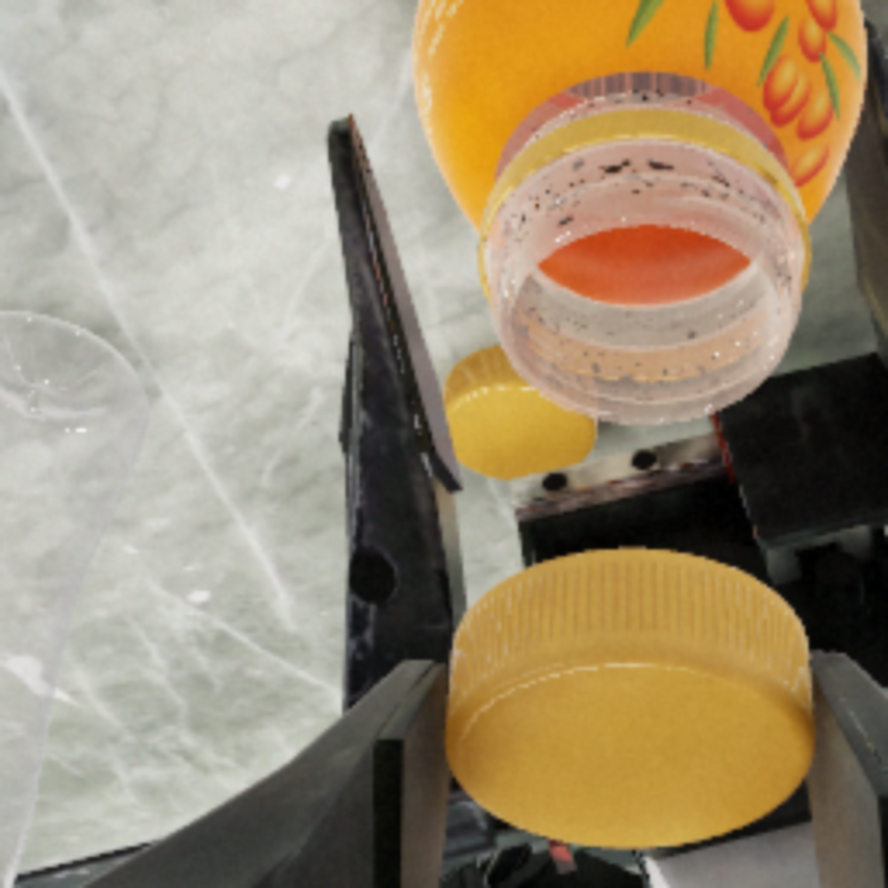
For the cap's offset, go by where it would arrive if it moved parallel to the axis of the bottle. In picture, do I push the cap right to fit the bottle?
Yes
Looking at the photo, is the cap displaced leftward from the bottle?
Yes
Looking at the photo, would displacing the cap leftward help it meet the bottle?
No
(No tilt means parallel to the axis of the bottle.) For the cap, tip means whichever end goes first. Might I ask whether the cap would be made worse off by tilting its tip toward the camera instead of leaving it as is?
No
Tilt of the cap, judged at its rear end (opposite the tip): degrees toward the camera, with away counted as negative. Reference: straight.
5°
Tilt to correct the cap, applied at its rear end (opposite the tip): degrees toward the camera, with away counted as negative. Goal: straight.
-5°
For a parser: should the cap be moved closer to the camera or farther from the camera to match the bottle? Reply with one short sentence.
It should be moved closer to the camera.
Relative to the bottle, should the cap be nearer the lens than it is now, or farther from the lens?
Nearer
